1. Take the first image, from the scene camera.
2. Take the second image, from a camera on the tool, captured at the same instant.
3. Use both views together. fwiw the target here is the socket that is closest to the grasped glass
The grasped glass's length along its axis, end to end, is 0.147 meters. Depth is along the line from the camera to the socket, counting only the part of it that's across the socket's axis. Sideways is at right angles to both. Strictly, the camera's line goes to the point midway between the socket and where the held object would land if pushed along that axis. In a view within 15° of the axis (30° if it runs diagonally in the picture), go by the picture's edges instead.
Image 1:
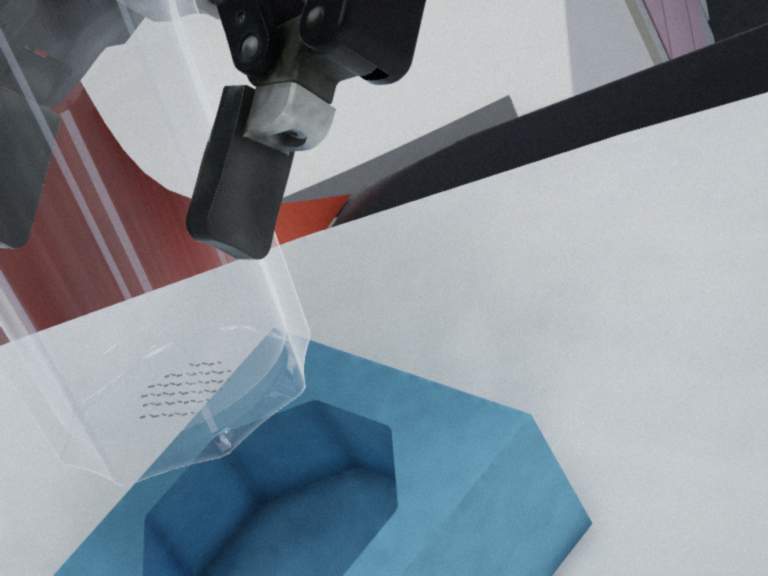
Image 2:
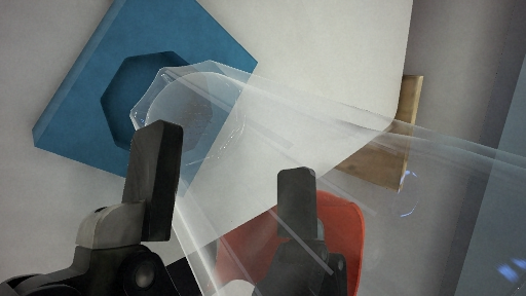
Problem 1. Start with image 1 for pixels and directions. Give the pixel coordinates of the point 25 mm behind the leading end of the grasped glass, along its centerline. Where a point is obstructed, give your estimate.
(148, 318)
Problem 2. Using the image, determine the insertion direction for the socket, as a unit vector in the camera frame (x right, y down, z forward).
[0.41, 0.69, 0.60]
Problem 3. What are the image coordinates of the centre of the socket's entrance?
(267, 512)
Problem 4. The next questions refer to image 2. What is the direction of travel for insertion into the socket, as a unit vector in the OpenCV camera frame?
[-0.64, -0.26, 0.72]
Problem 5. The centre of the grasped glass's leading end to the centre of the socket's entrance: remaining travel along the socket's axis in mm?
45.2 mm
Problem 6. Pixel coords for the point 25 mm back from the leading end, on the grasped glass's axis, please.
(214, 138)
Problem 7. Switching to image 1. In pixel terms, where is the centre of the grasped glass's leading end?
(188, 399)
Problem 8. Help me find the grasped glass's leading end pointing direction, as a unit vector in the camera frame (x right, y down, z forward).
[0.34, 0.82, 0.46]
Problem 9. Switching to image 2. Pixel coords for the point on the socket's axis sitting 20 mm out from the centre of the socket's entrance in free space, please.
(175, 113)
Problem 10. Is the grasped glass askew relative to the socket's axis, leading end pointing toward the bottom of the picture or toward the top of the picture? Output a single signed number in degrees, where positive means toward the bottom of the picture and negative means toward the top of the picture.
-11
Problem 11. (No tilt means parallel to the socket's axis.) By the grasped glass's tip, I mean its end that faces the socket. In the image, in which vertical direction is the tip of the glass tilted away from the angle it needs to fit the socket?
Up
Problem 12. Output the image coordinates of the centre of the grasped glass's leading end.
(193, 119)
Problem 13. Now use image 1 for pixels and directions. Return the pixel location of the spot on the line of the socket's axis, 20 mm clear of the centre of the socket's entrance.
(233, 463)
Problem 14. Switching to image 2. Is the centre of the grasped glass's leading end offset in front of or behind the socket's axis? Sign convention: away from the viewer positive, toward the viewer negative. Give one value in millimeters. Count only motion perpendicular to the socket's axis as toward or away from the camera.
-0.2
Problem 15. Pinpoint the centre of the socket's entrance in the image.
(164, 108)
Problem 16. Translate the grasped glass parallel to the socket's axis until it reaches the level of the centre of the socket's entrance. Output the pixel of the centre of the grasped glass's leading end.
(164, 108)
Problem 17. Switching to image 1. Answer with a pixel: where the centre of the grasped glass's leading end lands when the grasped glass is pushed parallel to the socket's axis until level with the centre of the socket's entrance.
(267, 513)
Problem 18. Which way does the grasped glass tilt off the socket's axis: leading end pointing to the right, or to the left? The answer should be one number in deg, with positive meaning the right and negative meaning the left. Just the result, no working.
-8
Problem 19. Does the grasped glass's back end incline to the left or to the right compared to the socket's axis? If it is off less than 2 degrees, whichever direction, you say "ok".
right
